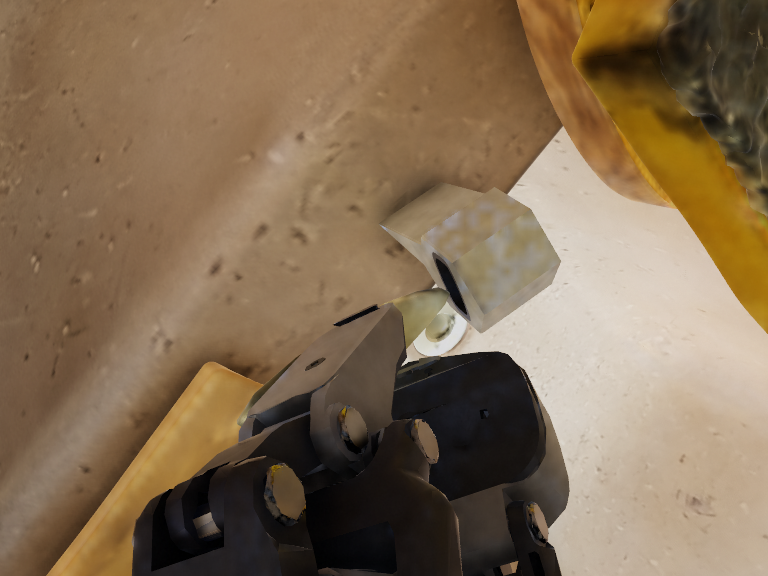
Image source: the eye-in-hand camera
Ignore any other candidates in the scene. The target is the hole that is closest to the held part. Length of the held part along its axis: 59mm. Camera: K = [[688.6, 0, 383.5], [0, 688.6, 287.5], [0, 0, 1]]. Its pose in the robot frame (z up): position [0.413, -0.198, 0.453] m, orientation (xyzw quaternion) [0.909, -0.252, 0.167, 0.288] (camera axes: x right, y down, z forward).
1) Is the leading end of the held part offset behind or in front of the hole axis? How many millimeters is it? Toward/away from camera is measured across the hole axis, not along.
2 mm in front
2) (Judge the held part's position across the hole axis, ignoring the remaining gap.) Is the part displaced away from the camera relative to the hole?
No
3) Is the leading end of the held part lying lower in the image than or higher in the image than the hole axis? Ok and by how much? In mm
0 mm
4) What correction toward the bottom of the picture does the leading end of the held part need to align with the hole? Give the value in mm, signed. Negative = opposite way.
0
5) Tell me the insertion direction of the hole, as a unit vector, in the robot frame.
[1.00, 0.00, 0.00]
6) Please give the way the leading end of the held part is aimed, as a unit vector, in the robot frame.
[1.00, 0.00, 0.02]
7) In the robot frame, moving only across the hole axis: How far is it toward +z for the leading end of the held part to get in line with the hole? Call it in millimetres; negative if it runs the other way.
-2
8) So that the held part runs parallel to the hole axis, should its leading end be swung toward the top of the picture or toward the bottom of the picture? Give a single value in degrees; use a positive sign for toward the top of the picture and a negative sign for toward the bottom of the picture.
1
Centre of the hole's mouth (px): (451, 286)
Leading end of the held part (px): (448, 290)
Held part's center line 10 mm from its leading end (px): (414, 313)
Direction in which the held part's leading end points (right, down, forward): [0.82, -0.55, 0.15]
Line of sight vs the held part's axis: 77°
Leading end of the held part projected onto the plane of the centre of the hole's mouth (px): (453, 286)
